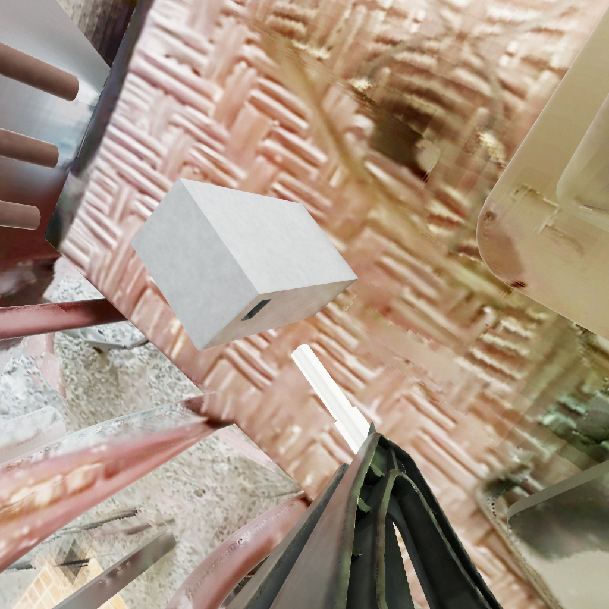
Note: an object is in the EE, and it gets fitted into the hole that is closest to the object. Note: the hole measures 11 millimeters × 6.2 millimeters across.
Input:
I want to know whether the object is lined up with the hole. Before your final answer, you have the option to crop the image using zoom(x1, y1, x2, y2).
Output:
zoom(200, 260, 400, 460)
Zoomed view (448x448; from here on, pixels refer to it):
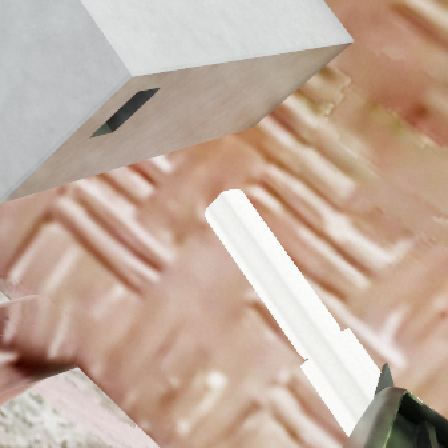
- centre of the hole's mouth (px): [125, 112]
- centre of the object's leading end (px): [220, 199]
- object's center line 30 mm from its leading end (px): [353, 388]
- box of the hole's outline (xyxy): [88, 87, 162, 138]
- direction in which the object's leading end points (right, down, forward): [-0.56, -0.74, 0.37]
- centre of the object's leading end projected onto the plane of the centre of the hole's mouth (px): [149, 96]
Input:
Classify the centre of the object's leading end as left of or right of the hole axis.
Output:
right
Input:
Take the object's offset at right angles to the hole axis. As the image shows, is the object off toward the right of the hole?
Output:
Yes
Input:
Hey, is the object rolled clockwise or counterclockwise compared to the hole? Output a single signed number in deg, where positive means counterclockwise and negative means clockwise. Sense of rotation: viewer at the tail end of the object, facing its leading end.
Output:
0.7
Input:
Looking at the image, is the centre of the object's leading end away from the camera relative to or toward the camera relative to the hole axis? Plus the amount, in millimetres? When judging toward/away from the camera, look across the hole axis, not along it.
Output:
0.0 mm
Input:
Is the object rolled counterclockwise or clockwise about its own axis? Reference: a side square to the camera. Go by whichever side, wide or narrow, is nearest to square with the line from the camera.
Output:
counterclockwise
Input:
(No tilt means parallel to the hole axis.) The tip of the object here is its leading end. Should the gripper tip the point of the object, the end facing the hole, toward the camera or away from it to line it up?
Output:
Toward the camera
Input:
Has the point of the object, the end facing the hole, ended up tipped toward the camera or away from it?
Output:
Away from it
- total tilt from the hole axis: 10.3°
